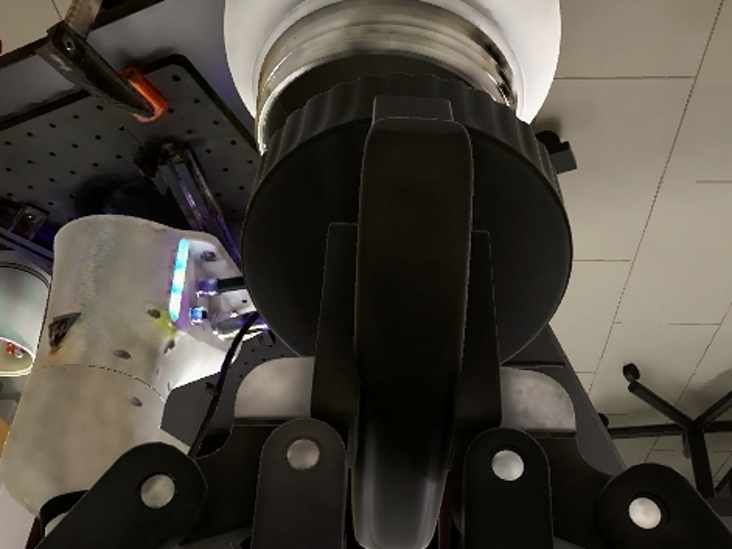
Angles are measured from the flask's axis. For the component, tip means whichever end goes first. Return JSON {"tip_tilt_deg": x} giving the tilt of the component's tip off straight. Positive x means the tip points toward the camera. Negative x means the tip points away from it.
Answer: {"tip_tilt_deg": -19}
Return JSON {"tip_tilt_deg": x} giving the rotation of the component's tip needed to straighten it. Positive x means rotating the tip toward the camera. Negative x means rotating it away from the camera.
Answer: {"tip_tilt_deg": 19}
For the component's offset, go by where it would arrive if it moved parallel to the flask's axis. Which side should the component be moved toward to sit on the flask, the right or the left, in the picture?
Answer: left
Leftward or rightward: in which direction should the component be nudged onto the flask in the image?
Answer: Leftward
